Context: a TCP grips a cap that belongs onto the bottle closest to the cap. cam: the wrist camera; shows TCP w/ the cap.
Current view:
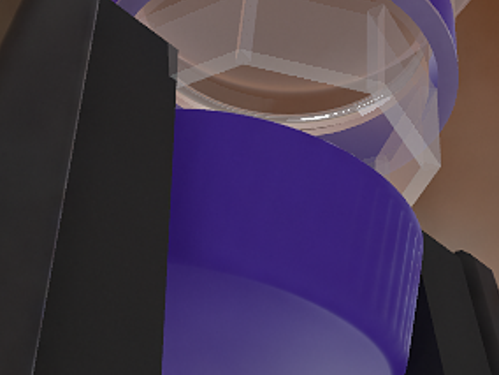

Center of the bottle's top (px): (265, 170)
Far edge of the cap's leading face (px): (223, 307)
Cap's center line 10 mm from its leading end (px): (205, 332)
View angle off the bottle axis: 53 degrees
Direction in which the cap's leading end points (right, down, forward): [0.20, -0.82, 0.54]
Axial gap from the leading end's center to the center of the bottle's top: 1.7 mm
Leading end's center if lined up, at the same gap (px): (264, 186)
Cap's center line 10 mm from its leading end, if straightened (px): (216, 331)
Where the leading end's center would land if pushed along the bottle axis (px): (230, 211)
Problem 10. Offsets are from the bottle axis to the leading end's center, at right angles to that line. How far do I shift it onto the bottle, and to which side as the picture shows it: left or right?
2.6 mm to the right
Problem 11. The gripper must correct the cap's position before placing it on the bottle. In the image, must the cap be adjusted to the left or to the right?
To the right
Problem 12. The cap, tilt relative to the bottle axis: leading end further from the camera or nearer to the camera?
Nearer
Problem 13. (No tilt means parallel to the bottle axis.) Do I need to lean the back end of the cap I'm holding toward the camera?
Yes.
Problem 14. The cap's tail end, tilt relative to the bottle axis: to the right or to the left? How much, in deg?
Left, 5 degrees
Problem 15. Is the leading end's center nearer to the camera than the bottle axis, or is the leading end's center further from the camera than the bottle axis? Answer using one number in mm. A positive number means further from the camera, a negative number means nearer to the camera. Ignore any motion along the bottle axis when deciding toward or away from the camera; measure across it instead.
+6.4
